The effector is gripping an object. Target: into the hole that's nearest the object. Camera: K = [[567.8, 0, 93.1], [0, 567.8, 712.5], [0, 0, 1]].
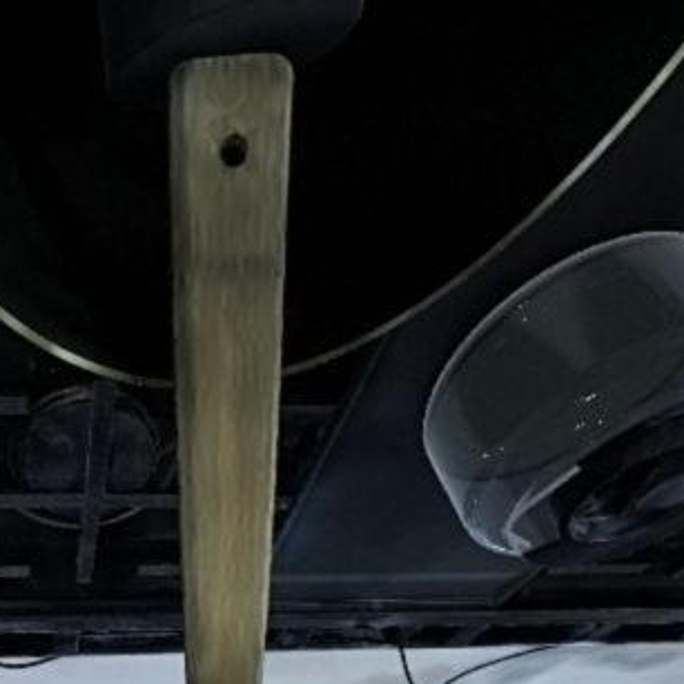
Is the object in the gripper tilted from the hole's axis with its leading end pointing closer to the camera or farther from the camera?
farther

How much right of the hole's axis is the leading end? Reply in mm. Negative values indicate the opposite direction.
0.3

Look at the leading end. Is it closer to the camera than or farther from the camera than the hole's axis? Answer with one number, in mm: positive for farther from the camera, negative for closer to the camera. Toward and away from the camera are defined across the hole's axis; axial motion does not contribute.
-12.1

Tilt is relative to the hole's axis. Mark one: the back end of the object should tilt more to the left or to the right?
right

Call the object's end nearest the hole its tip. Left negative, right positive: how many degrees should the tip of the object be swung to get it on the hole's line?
-1.7°
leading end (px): (229, 63)
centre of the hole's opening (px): (228, 62)
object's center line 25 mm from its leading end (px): (229, 191)
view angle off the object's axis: 54.6°
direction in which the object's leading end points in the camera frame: [-0.06, -0.98, -0.21]
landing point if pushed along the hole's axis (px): (228, 42)
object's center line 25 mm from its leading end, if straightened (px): (233, 205)
